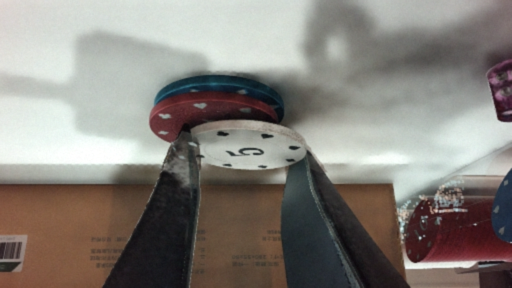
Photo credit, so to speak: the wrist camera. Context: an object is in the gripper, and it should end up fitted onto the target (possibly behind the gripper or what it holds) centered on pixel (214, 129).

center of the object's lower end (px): (245, 143)
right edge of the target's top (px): (278, 130)
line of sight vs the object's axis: 70°
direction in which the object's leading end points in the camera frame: [0.04, -0.94, 0.34]
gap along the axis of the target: 2.0 mm
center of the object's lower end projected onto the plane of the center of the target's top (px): (245, 137)

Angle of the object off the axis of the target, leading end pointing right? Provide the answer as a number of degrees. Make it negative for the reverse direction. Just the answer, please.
3

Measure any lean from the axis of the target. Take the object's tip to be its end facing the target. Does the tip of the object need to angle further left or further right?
Further left

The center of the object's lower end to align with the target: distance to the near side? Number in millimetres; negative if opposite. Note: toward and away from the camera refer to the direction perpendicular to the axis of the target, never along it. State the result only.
6.3

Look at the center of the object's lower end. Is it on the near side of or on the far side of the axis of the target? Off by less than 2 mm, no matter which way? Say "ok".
far side

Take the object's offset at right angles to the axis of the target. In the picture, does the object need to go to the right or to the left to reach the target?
It needs to go to the left.

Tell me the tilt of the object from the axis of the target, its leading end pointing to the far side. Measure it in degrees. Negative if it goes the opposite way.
-1

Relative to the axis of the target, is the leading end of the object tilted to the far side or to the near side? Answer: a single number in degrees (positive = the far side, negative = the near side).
-1
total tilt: 3°
